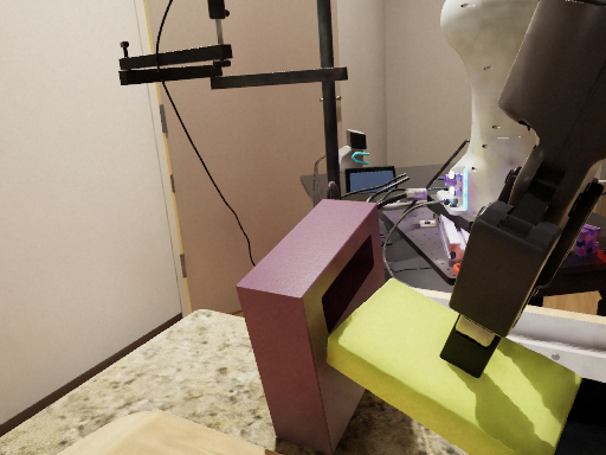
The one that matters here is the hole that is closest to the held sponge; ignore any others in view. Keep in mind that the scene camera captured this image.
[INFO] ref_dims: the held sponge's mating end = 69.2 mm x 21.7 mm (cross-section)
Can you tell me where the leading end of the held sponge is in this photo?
[358, 316]
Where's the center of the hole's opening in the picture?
[350, 280]
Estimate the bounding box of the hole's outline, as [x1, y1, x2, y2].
[321, 231, 374, 336]
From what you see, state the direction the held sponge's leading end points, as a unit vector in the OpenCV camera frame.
[-0.78, -0.40, 0.48]
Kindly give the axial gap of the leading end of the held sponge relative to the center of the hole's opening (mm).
9.0 mm
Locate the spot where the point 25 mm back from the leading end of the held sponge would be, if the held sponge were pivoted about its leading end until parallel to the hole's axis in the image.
[399, 324]
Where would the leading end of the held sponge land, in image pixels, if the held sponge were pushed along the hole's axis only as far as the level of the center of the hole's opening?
[344, 313]
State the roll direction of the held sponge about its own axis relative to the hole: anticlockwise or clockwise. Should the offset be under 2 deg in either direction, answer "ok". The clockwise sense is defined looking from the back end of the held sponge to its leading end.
ok
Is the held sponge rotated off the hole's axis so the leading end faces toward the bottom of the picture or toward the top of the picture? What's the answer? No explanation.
Up
